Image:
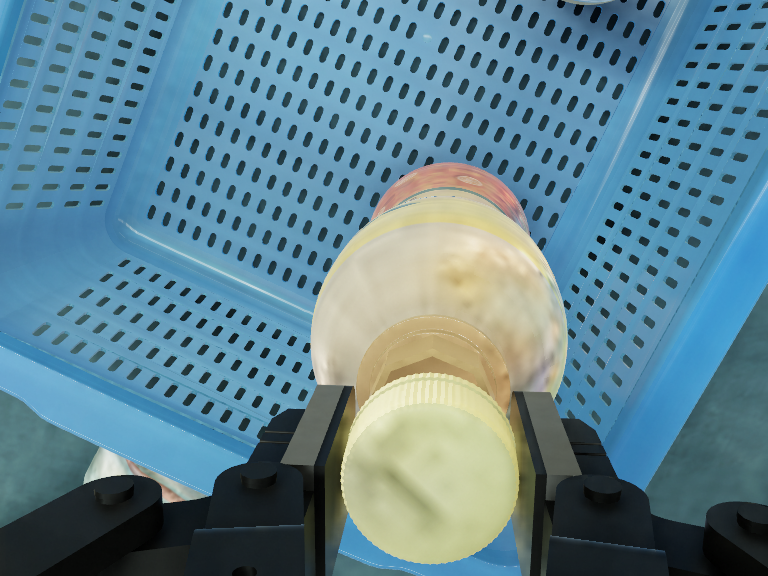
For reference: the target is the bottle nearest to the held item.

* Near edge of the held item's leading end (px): (435, 372)
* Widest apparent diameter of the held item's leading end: 169 px
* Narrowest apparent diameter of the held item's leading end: 157 px
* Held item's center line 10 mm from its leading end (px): (430, 476)
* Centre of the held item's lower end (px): (431, 452)
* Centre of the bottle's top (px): (430, 411)
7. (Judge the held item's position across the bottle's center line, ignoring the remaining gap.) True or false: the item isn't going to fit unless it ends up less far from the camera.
True
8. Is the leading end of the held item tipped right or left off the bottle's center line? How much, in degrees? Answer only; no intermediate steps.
Left, 1°
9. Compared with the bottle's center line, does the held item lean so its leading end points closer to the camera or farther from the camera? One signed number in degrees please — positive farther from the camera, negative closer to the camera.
1
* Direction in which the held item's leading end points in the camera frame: [0.07, -0.20, 0.98]
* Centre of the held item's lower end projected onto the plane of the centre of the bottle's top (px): (432, 430)
